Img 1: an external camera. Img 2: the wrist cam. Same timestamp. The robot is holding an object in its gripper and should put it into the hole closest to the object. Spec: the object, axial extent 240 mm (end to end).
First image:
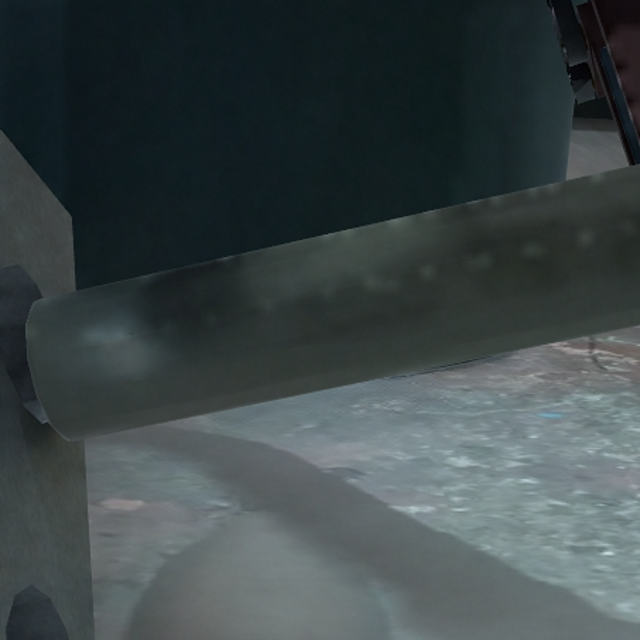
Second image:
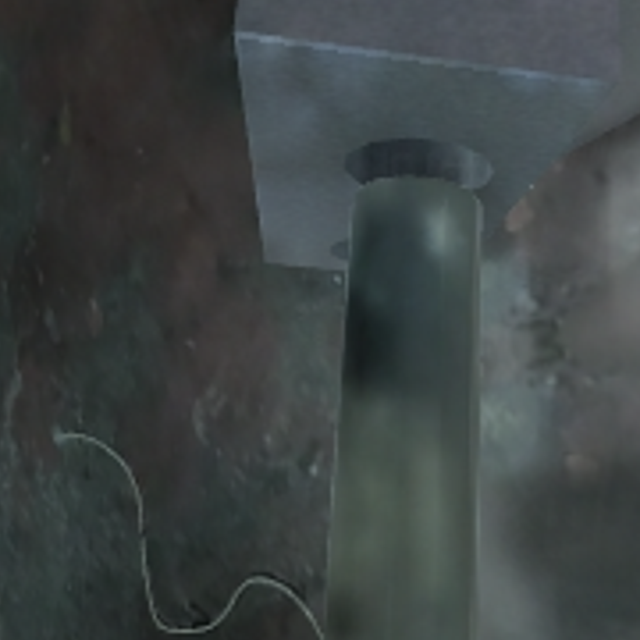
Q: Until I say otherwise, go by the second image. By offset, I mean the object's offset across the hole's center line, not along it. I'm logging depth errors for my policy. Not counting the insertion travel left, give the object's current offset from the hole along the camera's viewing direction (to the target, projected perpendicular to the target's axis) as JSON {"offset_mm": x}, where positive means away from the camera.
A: {"offset_mm": 6}
